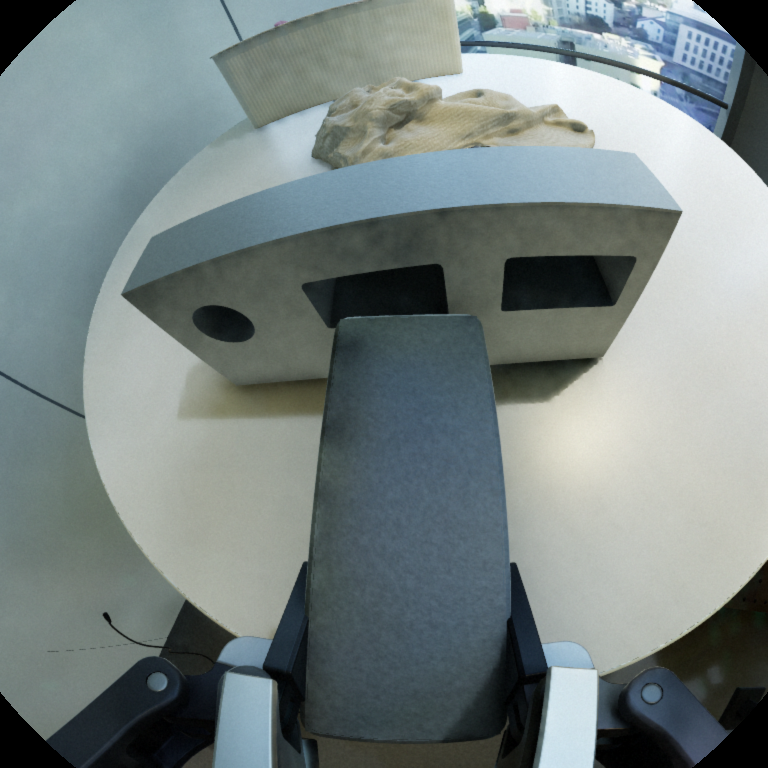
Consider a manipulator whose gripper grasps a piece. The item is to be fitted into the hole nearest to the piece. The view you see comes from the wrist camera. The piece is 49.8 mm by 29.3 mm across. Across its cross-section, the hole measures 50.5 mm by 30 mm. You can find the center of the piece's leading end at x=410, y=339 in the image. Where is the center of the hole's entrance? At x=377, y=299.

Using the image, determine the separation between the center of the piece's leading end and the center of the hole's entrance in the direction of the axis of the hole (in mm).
12.4 mm
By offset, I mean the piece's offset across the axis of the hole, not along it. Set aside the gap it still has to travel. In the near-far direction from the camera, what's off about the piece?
It's too far from the camera.
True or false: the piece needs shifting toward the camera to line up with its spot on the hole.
True
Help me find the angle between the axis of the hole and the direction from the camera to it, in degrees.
51°
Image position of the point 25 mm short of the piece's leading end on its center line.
x=410, y=398
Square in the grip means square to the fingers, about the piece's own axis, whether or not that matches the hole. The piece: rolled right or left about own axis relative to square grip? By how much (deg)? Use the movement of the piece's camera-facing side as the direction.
0°
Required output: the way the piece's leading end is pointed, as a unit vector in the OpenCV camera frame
[0.03, -0.85, 0.53]
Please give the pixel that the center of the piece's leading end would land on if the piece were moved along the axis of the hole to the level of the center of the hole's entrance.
x=409, y=312
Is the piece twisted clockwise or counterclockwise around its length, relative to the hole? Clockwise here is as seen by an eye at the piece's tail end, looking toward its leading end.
Clockwise
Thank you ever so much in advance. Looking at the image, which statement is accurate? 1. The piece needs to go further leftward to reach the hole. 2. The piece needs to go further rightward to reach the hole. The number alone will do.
1
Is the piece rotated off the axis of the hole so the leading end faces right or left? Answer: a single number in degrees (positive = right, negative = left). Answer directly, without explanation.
0
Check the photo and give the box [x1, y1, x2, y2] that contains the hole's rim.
[299, 263, 449, 329]
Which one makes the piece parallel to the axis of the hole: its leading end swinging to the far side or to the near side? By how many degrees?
Near side, 7°
